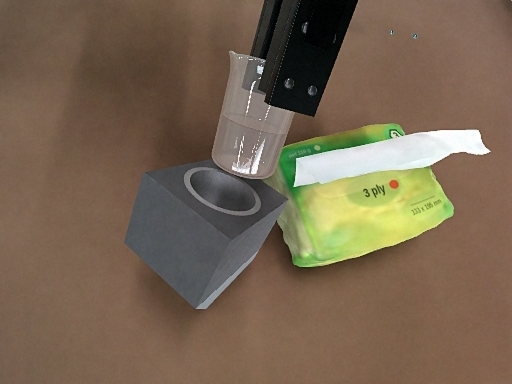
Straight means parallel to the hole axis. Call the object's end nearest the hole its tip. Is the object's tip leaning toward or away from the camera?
It's leaning toward the camera.
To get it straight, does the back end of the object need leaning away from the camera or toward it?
Toward the camera
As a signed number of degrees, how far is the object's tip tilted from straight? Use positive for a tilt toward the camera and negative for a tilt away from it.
+2°
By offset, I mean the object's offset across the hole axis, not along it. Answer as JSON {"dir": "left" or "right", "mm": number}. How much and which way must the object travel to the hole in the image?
{"dir": "left", "mm": 4}
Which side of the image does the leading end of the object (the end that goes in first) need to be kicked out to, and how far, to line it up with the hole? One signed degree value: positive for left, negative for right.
8°
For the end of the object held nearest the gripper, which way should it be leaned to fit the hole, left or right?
right
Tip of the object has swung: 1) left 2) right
2
